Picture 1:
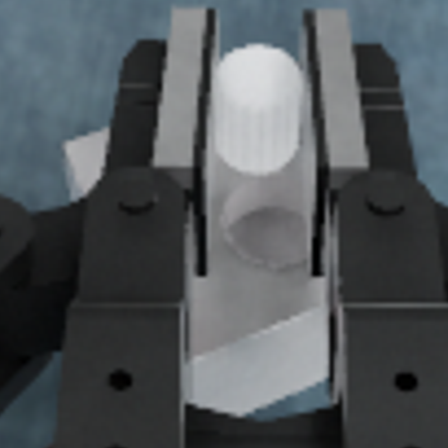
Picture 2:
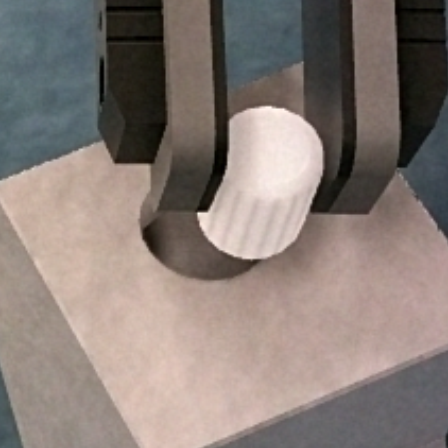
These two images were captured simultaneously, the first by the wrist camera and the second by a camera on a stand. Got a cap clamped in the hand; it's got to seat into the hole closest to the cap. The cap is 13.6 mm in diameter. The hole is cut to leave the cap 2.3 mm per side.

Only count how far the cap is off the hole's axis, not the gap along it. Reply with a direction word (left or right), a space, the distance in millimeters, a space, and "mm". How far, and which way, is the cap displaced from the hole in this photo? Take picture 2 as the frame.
right 5 mm

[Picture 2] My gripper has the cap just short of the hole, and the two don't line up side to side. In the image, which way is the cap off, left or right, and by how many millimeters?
Right, 5 mm

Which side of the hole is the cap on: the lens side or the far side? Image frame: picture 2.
the lens side

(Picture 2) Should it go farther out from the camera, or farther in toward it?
Farther out from the camera, 6 mm.

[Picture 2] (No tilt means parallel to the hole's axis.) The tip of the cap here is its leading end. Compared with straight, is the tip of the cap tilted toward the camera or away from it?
The tip is tilted 5° away from the camera.

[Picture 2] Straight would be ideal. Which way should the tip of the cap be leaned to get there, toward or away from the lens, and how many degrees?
Toward the lens, 5°
